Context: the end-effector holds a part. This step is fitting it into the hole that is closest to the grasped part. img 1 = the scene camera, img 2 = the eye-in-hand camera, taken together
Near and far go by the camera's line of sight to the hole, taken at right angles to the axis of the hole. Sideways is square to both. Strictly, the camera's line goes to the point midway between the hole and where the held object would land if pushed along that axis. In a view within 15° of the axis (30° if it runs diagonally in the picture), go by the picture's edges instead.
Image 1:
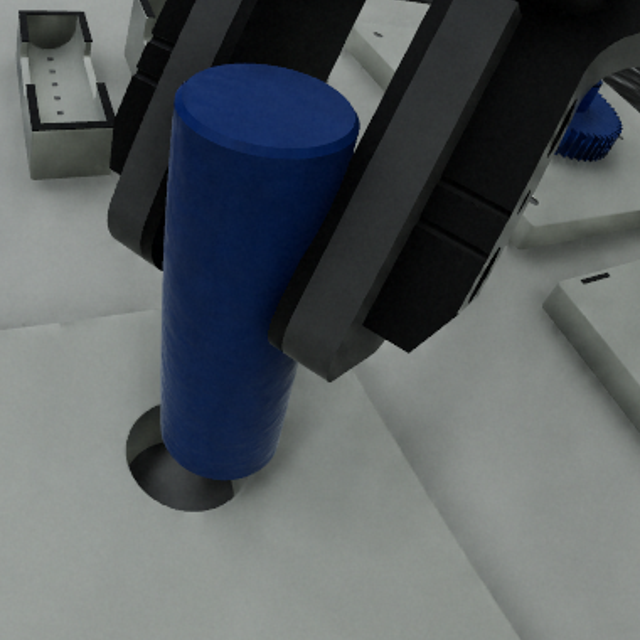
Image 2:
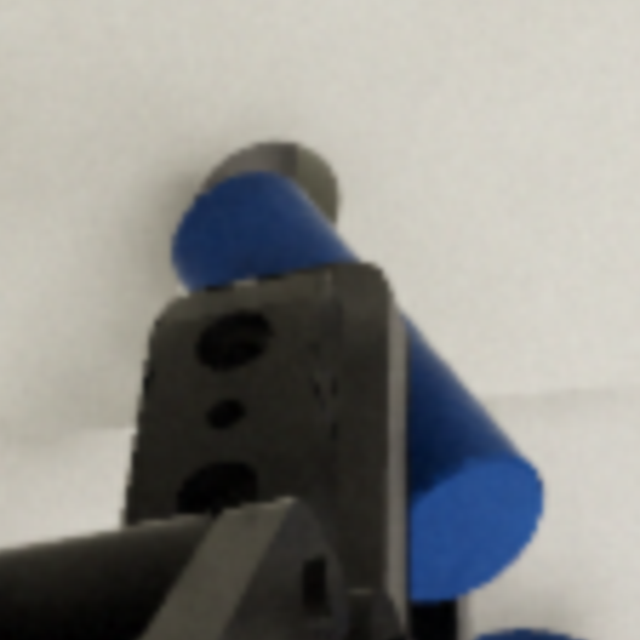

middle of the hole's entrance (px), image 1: [188, 453]
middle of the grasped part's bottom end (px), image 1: [220, 430]
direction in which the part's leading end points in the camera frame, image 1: [-0.24, 0.79, 0.56]
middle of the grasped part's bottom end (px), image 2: [241, 236]
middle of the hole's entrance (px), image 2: [266, 215]
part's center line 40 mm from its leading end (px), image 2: [419, 471]
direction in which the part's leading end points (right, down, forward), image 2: [-0.45, -0.54, 0.72]
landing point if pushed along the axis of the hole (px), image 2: [228, 220]
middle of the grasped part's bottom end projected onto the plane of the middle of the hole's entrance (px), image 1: [215, 443]

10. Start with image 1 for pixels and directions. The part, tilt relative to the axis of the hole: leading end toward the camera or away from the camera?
toward

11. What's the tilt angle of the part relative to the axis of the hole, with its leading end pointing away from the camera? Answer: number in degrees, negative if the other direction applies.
-2

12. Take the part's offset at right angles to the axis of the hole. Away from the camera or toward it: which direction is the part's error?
Away from the camera.

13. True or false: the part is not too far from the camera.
False

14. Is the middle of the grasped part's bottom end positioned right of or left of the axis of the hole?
right

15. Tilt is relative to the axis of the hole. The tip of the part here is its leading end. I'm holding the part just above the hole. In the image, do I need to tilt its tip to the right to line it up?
No

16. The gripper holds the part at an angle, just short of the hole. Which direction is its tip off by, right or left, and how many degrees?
Right, 6 degrees
